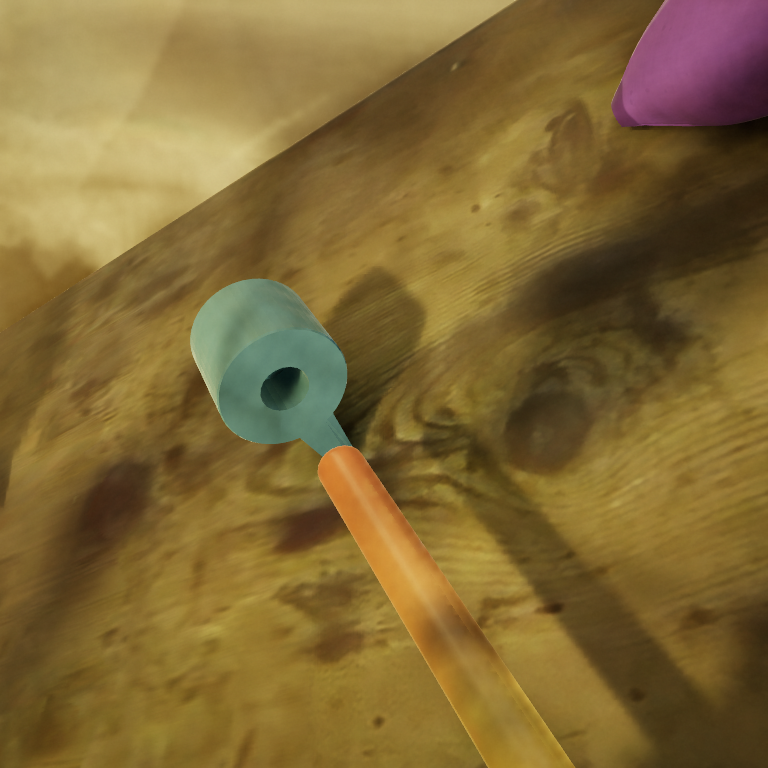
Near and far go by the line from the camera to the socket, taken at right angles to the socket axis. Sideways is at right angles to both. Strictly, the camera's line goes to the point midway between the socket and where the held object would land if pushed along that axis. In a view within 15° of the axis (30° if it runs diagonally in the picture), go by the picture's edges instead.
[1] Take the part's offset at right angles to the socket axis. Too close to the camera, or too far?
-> Too far.

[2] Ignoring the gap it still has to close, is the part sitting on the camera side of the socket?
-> No

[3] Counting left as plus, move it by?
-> 1.6 mm

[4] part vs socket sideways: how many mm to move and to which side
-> 1.6 mm, left

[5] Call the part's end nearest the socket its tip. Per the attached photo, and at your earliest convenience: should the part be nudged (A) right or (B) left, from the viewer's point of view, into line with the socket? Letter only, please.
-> B
